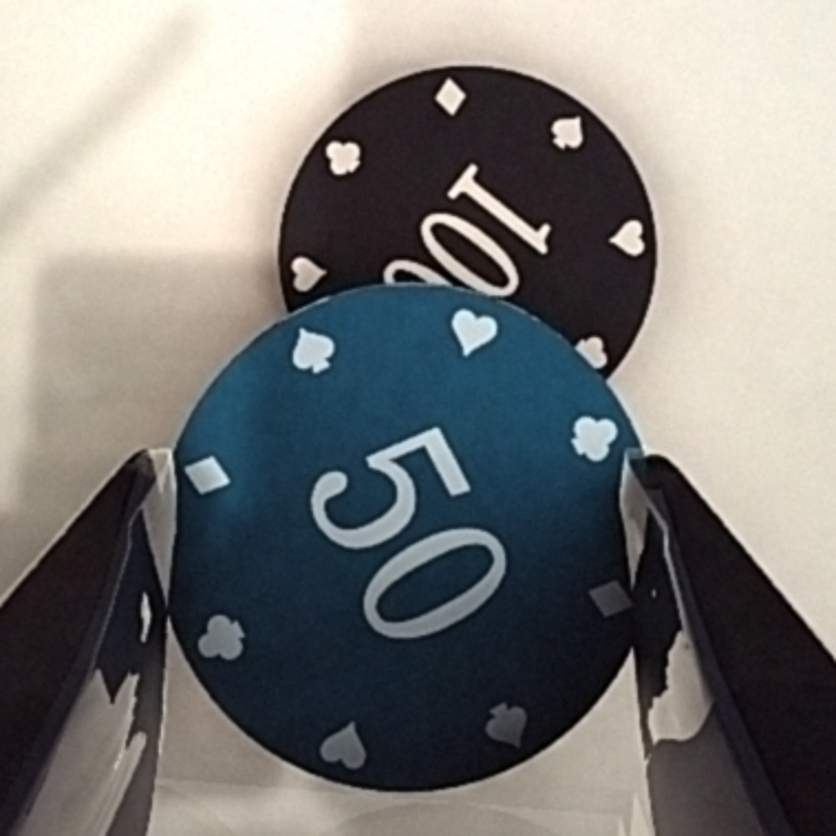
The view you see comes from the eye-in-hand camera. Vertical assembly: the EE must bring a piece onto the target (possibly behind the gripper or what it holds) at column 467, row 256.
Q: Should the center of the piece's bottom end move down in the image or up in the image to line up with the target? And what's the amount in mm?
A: up, 18.1 mm
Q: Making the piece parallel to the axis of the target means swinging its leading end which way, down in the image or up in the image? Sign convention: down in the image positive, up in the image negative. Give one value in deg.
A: -6
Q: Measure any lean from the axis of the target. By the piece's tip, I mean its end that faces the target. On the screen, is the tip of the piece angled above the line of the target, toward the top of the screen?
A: No
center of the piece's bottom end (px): [410, 523]
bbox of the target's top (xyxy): [277, 67, 658, 440]
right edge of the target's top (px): [659, 256]
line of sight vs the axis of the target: 10°
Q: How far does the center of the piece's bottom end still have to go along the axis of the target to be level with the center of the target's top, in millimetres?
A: Hard to tell when looking along the axis: about 18 to 29 mm. A side view would help.
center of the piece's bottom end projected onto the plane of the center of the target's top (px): [416, 431]
